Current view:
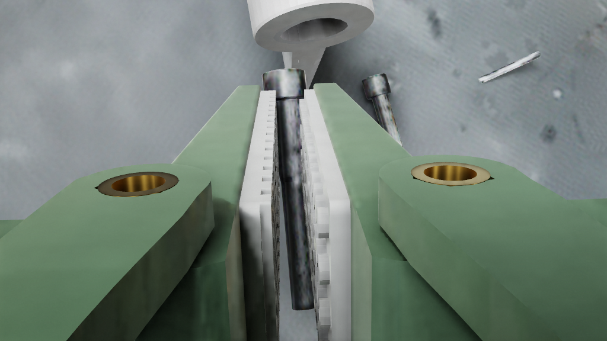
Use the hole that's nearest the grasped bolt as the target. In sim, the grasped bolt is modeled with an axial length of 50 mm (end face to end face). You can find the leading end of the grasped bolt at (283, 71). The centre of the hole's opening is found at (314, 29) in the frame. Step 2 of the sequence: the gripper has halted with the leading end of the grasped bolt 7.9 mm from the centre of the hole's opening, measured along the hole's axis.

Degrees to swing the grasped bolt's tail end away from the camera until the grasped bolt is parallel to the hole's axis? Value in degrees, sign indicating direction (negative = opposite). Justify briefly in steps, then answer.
Leading end at (283, 71)
50 mm back along its center line: (306, 308)
If it were straight, that would be at (325, 308)
The difference has a component of 1.9 px away from the camera
At about 0.51 px/mm, that's 1.9 / 0.51 = 3.7 mm
Its tail end leans asin(3.7 / 50) = 4° that way, so its leading end points toward the camera
=> -4
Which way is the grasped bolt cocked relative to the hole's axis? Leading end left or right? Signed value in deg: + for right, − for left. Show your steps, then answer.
Leading end at (283, 71)
50 mm back along its center line: (306, 308)
If it were straight, that would be at (325, 308)
The difference has a component of 20.1 px left
At about 4.9 px/mm, that's 20.1 / 4.9 = 4.1 mm
Its tail end leans asin(4.1 / 50) = 5° that way, so its leading end points right
=> 5
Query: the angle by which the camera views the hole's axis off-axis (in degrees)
69
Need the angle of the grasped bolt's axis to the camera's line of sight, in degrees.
77
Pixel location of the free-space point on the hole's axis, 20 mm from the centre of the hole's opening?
(331, 119)
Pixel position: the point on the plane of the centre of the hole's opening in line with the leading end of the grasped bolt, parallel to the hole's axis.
(277, 35)
